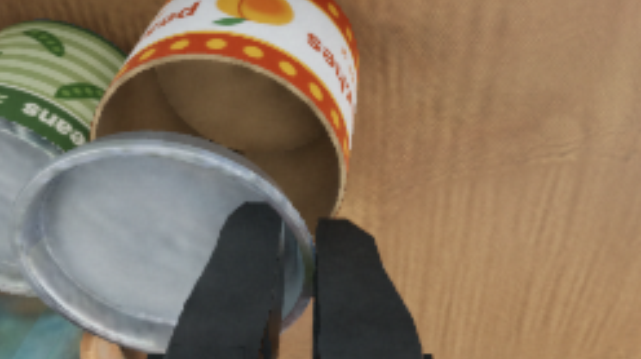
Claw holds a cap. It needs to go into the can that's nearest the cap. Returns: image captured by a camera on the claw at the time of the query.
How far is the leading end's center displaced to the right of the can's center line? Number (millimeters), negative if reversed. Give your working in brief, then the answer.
Leading end at (170,238), can at (215,171)
Gap along the axis ≈ 24.2 mm
Pushed straight in, it lands at (197,173)
Its miss has a component of 17.0 px to the left
Scale that way ≈ 3.97 px/mm
Offset = 17.0 / 3.97 = 4.3 mm
Answer: -4.3
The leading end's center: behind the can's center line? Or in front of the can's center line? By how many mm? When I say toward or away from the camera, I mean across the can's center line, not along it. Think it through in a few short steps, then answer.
Leading end at (170,238), can at (215,171)
Gap along the axis ≈ 24.2 mm
Pushed straight in, it lands at (197,173)
Its miss has a component of 8.6 px away from the viewer
Scale that way ≈ 2.97 px/mm
Offset = 8.6 / 2.97 = 2.9 mm
Answer: 2.9 mm behind
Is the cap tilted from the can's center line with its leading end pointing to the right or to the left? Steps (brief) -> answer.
Leading end at (170,238)
10 mm back along its center line: (162,271)
If it were straight, that would be at (158,270)
The difference has a component of 4.1 px to the right
At about 4.67 px/mm, that's 4.1 / 4.67 = 0.9 mm
Its tail end leans asin(0.9 / 10) = 5° that way, so its leading end points to the left
Answer: Left
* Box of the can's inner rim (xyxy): [95, 59, 340, 258]
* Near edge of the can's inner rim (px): (256,69)
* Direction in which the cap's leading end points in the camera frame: [0.09, -0.68, 0.73]
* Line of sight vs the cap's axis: 47 deg
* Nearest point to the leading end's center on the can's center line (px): (191,237)
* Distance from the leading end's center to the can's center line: 5.2 mm
